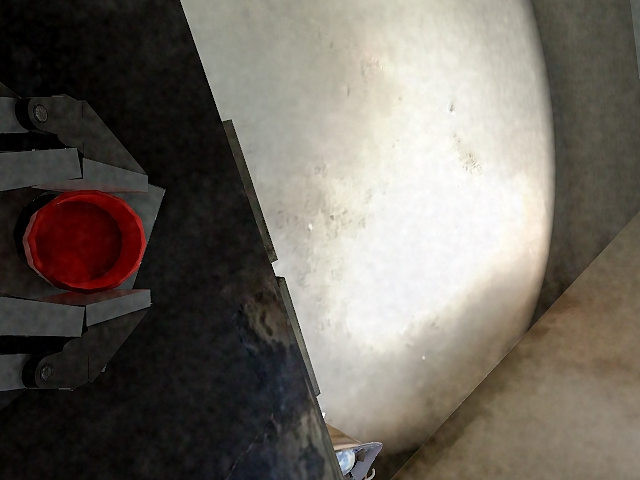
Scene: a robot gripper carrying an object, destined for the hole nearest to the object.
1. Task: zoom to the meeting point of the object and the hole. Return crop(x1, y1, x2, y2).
crop(0, 110, 230, 340)
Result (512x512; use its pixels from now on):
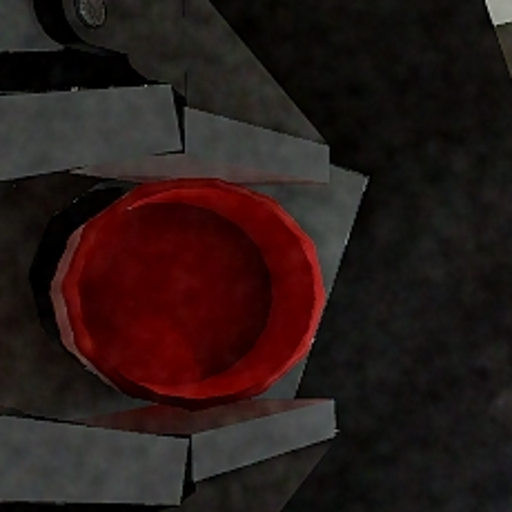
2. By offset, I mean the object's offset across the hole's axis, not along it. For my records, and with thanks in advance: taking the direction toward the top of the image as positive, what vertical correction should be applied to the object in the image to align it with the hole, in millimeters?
+2.6 mm
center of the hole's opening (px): (158, 280)
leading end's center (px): (173, 294)
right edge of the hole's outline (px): (271, 280)
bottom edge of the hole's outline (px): (158, 385)
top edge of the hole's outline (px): (158, 174)
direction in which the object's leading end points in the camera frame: [-0.62, 0.01, 0.79]
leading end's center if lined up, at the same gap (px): (161, 279)
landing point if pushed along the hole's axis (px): (171, 294)
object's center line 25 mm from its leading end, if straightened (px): (202, 295)
